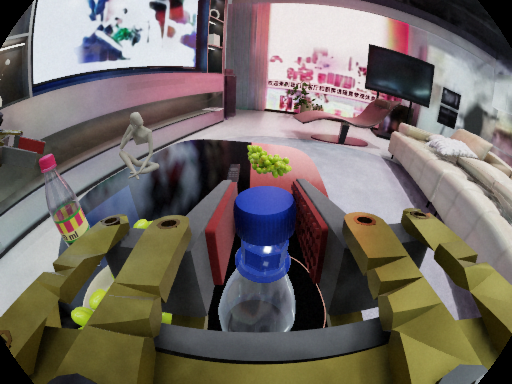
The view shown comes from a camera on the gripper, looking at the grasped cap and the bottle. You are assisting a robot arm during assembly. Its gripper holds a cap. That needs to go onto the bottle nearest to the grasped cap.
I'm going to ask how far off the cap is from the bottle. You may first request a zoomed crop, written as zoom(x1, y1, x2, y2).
zoom(230, 180, 330, 280)
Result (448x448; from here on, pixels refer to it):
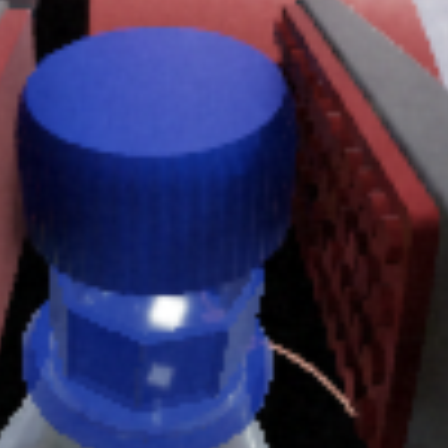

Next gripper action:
Tilt the cap's upper end 5° right and 3° closer to the camera, pivoting on its leading end. Move the cap 2.9 mm closer to the camera. Then guide it straight on.

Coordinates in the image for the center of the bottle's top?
[157, 263]

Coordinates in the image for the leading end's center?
[157, 206]

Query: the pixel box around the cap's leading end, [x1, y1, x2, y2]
[23, 134, 291, 297]

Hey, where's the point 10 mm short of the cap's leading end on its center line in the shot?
[155, 131]

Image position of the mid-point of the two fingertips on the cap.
[154, 95]

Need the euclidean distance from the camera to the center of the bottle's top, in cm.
10.5 cm

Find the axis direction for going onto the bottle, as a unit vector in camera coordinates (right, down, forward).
[-0.04, 0.86, 0.51]

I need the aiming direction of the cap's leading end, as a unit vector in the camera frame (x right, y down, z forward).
[0.04, 0.89, 0.46]

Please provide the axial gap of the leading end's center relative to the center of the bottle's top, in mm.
6.2

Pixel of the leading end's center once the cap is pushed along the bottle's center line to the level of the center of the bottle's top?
[153, 246]
